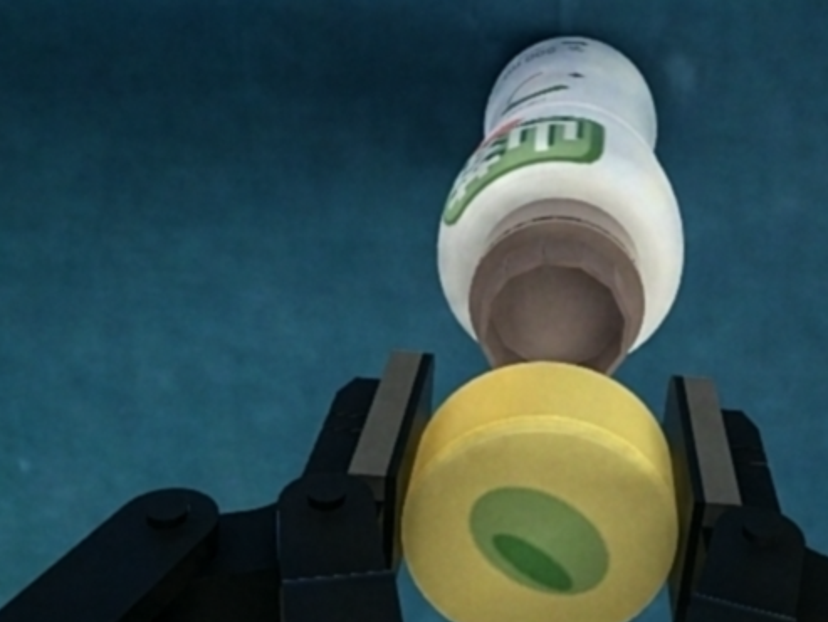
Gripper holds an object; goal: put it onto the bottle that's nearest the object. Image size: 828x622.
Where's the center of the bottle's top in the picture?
(554, 330)
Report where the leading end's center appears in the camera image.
(544, 470)
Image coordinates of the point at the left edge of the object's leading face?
(416, 462)
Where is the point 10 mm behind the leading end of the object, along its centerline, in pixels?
(541, 508)
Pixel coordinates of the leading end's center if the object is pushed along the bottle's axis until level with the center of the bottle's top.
(558, 291)
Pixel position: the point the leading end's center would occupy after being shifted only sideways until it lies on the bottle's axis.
(539, 521)
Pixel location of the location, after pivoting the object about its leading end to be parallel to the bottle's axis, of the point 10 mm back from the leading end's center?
(541, 504)
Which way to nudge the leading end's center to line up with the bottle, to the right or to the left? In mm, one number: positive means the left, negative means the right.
0
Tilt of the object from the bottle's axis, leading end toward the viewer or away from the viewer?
Toward
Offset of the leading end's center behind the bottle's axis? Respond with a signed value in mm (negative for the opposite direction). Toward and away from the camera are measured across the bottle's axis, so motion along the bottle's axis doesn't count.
-9
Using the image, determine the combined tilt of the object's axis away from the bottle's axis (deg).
4
